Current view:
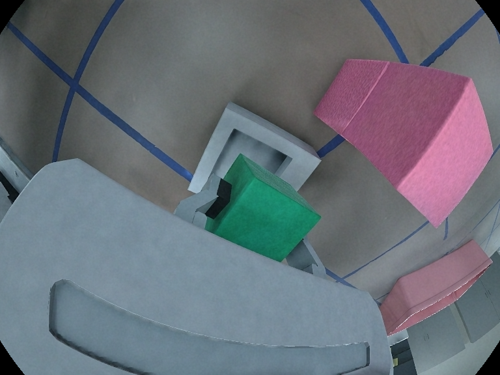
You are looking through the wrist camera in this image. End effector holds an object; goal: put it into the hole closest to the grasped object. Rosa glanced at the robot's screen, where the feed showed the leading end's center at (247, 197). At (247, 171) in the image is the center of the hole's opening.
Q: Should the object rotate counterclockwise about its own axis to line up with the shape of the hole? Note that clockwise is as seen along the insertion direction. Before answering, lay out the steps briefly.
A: Across its leading end, its midline runs from (229, 223) to (267, 169)
Matched to the hole, that would run from (232, 224) to (263, 167)
So it's rolled about 7° clockwise
So: yes
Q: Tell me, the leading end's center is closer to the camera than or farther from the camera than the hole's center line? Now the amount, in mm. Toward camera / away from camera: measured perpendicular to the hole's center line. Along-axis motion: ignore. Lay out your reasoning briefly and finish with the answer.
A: Leading end at (247, 197), hole at (247, 171)
Gap along the axis ≈ 20.8 mm
Pushed straight in, it lands at (247, 182)
Its miss has a component of 10.5 px farther from the camera
Scale that way ≈ 1.04 px/mm
Offset = 10.5 / 1.04 = 10.1 mm
So: farther, 10.1 mm
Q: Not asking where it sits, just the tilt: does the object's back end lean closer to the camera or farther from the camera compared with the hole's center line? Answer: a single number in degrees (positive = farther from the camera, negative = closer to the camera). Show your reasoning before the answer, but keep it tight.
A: Leading end at (247, 197)
50 mm back along its center line: (259, 236)
If it were straight, that would be at (246, 251)
The difference has a component of 12.1 px closer to the camera
At about 1.15 px/mm, that's 12.1 / 1.15 = 10.5 mm
Its back end leans asin(10.5 / 50) = 12° that way, so its leading end points farther from the camera
So: -12
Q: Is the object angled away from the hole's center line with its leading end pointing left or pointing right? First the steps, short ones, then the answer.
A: Leading end at (247, 197)
50 mm back along its center line: (259, 236)
If it were straight, that would be at (246, 251)
The difference has a component of 12.6 px right
At about 1.83 px/mm, that's 12.6 / 1.83 = 6.9 mm
Its back end leans asin(6.9 / 50) = 8° that way, so its leading end points left
So: left
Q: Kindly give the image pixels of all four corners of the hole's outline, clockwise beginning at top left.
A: (233, 127), (293, 158), (257, 207), (204, 184)
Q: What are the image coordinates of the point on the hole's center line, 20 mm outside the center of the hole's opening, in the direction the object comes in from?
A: (246, 185)
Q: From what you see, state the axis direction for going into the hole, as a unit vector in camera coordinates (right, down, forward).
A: [0.00, -0.56, 0.83]
